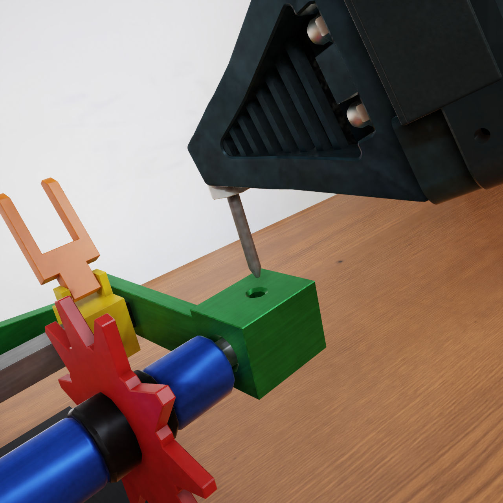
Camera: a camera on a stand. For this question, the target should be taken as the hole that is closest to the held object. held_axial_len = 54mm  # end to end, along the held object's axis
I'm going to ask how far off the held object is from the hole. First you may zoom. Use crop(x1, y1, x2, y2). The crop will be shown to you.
crop(180, 200, 300, 320)
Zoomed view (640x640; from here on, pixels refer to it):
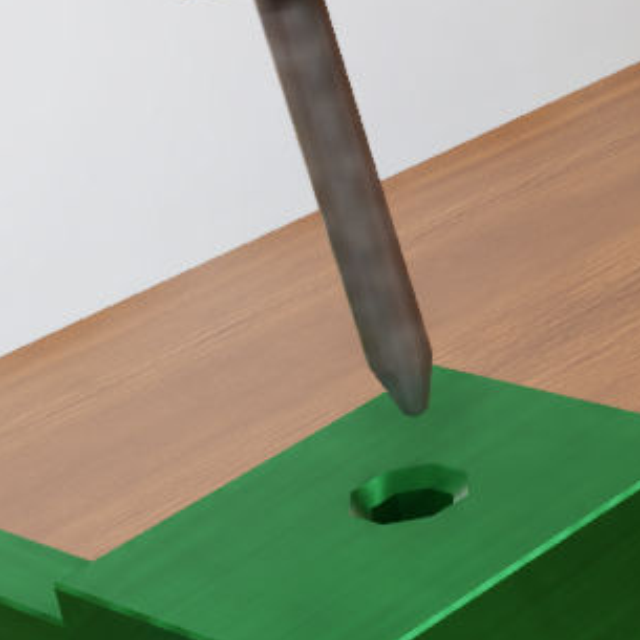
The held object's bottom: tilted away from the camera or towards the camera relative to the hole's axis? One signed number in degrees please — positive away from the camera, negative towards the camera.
-5
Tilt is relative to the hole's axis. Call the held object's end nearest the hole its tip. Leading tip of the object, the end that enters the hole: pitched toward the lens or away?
Toward the lens
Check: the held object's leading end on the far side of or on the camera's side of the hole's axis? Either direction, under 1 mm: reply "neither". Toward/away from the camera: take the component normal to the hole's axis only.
Far side
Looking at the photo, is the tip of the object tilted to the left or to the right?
To the right.
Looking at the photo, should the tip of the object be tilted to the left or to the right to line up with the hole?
To the left.
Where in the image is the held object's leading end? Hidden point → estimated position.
(416, 413)
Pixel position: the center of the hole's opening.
(408, 493)
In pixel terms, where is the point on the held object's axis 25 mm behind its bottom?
(308, 62)
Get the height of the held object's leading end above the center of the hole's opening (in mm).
4.5 mm
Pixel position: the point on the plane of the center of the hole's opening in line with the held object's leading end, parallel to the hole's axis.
(430, 473)
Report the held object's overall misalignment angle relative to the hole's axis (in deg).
7 degrees
